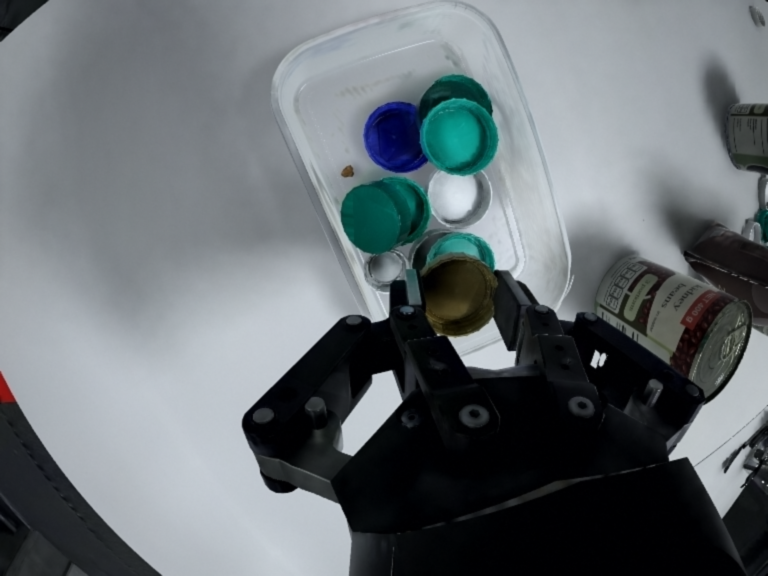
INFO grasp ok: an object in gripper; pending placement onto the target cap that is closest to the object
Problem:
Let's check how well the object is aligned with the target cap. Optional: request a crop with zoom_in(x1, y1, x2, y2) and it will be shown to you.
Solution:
zoom_in(350, 200, 530, 380)
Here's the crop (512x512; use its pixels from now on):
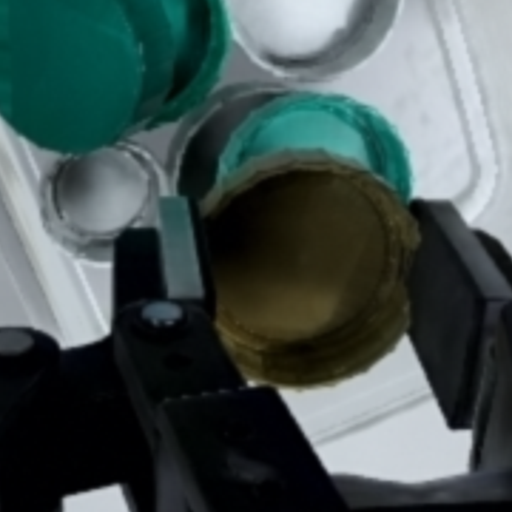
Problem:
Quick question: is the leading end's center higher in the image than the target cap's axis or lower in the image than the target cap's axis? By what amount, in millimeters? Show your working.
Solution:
Leading end at [296, 255], target cap at [322, 197]
Gap along the axis ≈ 29.8 mm
Pushed straight on, it lands at [253, 207]
Its miss has a component of 8.5 px toward the bottom of the picture
Scale that way ≈ 4.83 px/mm
Offset = 8.5 / 4.83 = 1.8 mm
Answer: Lower, 1.8 mm
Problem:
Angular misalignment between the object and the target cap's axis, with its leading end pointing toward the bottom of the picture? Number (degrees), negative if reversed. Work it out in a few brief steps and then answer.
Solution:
Leading end at [296, 255]
10 mm back along its center line: [306, 279]
If it were straight, that would be at [313, 276]
The difference has a component of 2.9 px toward the bottom of the picture
At about 5.83 px/mm, that's 2.9 / 5.83 = 0.5 mm
Its tail end leans asin(0.5 / 10) = 3° that way, so its leading end points toward the top of the picture
Answer: -3
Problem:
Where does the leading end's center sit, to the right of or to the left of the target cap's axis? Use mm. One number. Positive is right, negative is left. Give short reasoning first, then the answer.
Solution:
Leading end at [296, 255], target cap at [322, 197]
Gap along the axis ≈ 29.8 mm
Pushed straight on, it lands at [253, 207]
Its miss has a component of 68.3 px left
Scale that way ≈ 4.78 px/mm
Offset = 68.3 / 4.78 = 14.3 mm
Answer: -14.3
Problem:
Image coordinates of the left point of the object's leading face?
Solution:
[180, 254]
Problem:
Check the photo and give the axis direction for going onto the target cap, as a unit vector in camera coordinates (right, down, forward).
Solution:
[-0.10, -0.32, 0.94]
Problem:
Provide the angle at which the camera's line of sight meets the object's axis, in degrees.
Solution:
24 deg
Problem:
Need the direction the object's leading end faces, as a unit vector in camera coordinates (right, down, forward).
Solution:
[0.03, -0.37, 0.93]
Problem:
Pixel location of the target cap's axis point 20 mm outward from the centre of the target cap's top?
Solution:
[356, 226]
